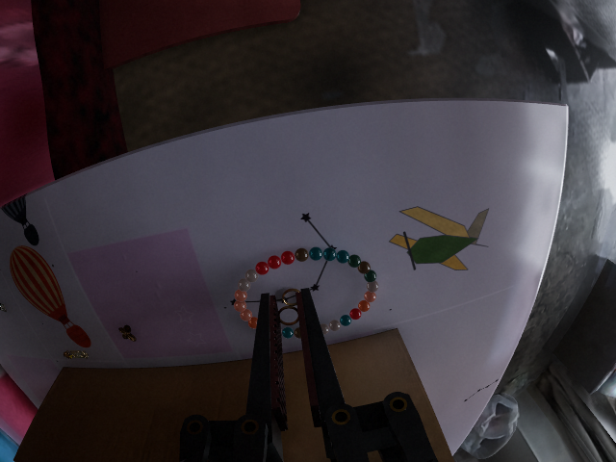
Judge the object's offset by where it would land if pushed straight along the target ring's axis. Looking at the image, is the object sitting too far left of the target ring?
Yes
